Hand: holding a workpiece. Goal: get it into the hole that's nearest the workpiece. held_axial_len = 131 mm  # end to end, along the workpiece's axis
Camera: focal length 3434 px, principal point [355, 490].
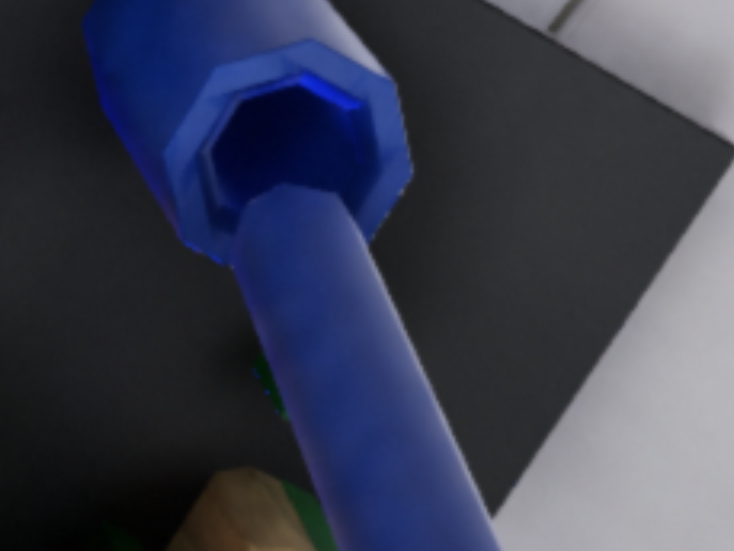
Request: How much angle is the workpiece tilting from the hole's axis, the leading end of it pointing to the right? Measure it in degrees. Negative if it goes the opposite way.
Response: +4
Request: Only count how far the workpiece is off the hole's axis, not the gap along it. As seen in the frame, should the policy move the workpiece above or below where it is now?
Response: Above
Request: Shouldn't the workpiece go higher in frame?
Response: Yes
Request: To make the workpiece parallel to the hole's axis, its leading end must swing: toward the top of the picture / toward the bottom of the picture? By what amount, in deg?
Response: down, 4 degrees
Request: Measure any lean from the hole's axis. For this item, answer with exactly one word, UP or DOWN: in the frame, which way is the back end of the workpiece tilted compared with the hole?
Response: DOWN
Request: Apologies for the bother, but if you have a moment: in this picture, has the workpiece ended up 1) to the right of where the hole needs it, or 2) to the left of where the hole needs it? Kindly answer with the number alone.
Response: 2
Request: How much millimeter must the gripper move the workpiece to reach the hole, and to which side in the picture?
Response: 1.2 mm to the right
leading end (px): [287, 226]
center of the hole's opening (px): [289, 164]
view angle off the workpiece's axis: 28 degrees
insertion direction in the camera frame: [-0.26, -0.43, 0.86]
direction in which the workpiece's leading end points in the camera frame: [-0.19, -0.49, 0.85]
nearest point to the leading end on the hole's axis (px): [302, 183]
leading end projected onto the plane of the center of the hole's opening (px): [274, 207]
